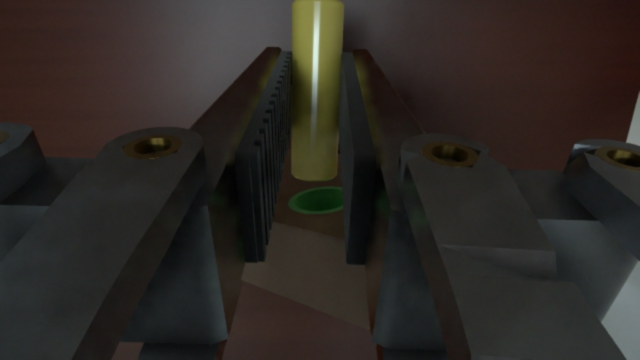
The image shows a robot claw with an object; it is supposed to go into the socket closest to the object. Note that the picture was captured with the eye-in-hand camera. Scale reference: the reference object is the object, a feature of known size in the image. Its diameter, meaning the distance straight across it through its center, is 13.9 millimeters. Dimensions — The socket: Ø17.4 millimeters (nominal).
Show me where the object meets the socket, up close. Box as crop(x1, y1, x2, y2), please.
crop(160, 0, 440, 280)
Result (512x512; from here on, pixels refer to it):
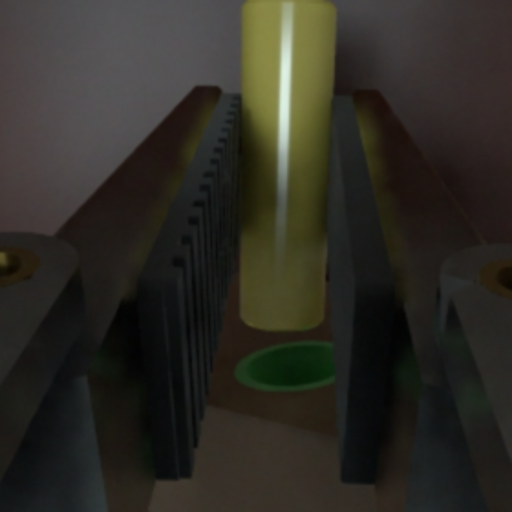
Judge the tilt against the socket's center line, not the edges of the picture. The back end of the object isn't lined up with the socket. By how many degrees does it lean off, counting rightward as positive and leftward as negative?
+8°
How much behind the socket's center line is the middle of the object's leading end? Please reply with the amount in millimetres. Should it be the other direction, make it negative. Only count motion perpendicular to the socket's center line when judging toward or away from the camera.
+0.4
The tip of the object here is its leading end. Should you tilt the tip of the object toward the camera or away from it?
away
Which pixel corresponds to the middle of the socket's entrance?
(296, 364)
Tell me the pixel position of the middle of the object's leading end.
(281, 327)
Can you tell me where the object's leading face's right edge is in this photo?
(320, 328)
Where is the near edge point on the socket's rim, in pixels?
(299, 385)
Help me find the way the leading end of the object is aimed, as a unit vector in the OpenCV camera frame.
[-0.03, 0.95, 0.31]
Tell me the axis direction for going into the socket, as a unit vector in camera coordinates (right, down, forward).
[0.11, 0.93, 0.34]
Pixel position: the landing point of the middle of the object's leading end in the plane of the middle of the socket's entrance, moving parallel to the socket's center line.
(286, 364)
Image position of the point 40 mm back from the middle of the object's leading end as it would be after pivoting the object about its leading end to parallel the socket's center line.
(251, 76)
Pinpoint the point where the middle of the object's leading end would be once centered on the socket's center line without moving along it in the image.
(292, 327)
